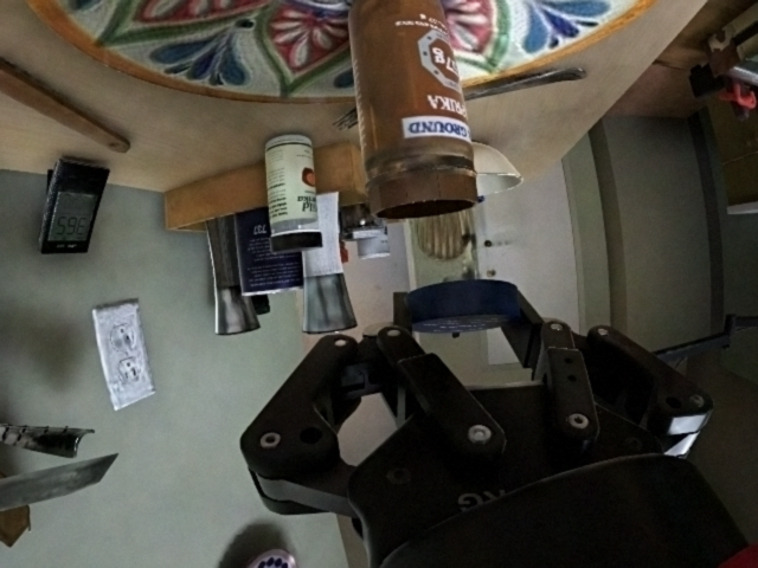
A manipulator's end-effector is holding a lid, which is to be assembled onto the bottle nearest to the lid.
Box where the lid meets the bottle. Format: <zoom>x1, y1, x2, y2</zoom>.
<zoom>300, 140, 590, 430</zoom>
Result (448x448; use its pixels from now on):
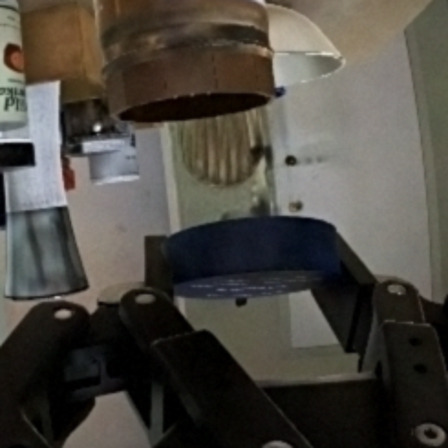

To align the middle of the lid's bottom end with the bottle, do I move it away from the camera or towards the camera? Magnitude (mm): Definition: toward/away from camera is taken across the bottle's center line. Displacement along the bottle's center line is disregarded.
Hard to tell from this view: probably between 24.0 mm towards and 9.0 mm towards. A closer look or another angle would help.

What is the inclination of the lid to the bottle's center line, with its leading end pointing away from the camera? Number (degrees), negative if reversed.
19

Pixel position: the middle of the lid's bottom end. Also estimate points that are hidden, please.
[249, 240]

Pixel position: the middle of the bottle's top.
[193, 109]

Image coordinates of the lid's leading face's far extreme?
[247, 257]

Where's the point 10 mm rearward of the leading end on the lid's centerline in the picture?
[252, 274]

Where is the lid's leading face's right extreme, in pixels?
[335, 233]

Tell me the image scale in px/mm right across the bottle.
3.7

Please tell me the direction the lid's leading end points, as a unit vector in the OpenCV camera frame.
[-0.03, -0.96, 0.27]

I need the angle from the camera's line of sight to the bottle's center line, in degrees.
82

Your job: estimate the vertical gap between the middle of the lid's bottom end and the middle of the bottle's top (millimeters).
37.3

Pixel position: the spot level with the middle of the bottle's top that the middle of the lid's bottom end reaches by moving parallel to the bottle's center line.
[235, 110]
